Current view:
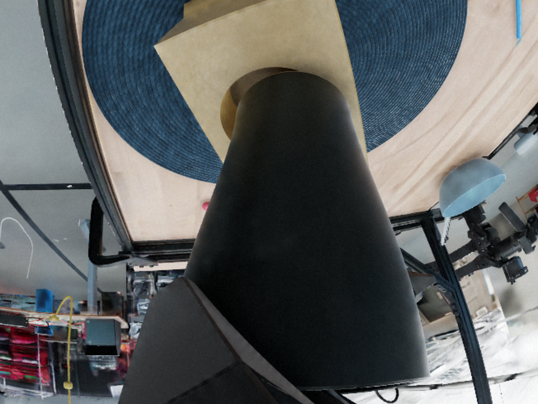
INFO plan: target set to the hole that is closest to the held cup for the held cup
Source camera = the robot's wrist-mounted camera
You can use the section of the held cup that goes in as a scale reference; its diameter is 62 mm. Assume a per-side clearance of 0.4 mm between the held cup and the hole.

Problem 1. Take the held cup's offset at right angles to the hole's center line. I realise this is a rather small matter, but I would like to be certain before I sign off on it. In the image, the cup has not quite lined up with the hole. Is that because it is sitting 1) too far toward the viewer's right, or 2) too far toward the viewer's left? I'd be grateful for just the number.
1
